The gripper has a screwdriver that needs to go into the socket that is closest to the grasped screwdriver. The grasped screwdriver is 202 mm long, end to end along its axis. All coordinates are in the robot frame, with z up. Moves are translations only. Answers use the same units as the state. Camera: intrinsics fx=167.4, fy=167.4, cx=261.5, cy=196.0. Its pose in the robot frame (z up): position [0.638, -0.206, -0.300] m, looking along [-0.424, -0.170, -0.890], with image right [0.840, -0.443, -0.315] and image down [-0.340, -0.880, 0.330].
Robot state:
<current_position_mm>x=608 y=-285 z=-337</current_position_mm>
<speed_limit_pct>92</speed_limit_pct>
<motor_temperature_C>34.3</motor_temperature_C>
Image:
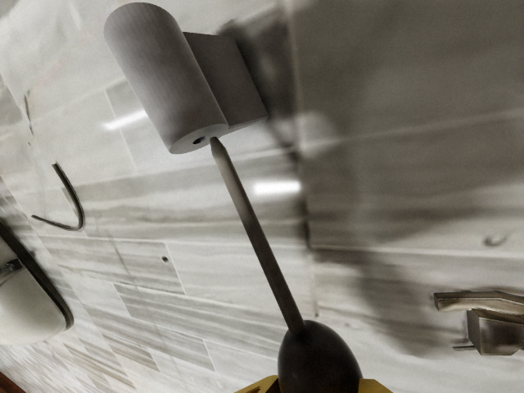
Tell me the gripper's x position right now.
608 mm

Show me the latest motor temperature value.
34.3 C
